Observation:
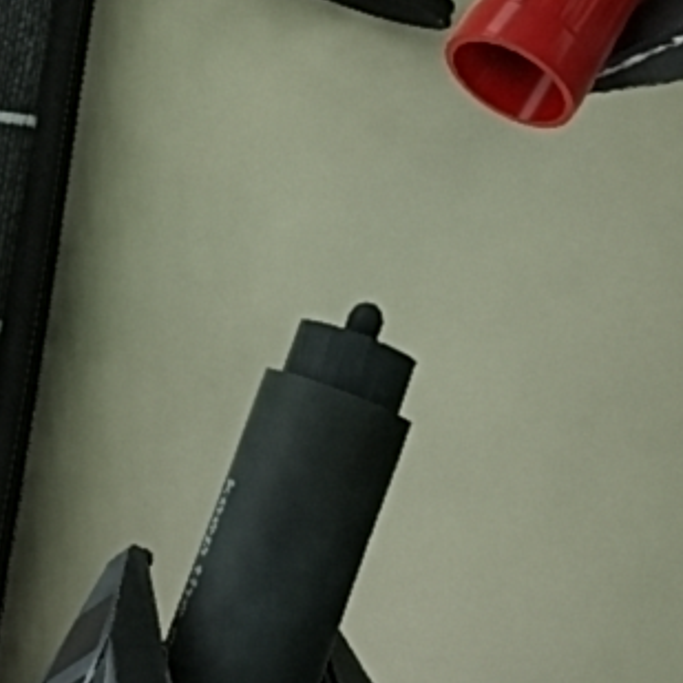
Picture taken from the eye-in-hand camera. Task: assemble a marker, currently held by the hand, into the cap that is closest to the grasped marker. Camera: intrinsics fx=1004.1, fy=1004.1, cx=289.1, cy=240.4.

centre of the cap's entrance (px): (507, 82)
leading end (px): (372, 302)
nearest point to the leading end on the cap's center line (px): (370, 302)
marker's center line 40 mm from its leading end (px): (256, 620)
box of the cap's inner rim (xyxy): [453, 40, 565, 122]
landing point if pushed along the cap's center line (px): (510, 82)
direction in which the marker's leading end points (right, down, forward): [0.35, -0.92, 0.19]
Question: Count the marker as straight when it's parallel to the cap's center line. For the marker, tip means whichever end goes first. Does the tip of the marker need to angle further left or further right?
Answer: Further right
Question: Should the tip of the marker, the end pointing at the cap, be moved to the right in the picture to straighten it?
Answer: Yes
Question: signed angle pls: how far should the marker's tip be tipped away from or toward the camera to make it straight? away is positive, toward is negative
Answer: +3°
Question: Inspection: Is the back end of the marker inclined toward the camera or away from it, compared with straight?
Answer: The back end is inclined 3° away from the camera.
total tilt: 12°
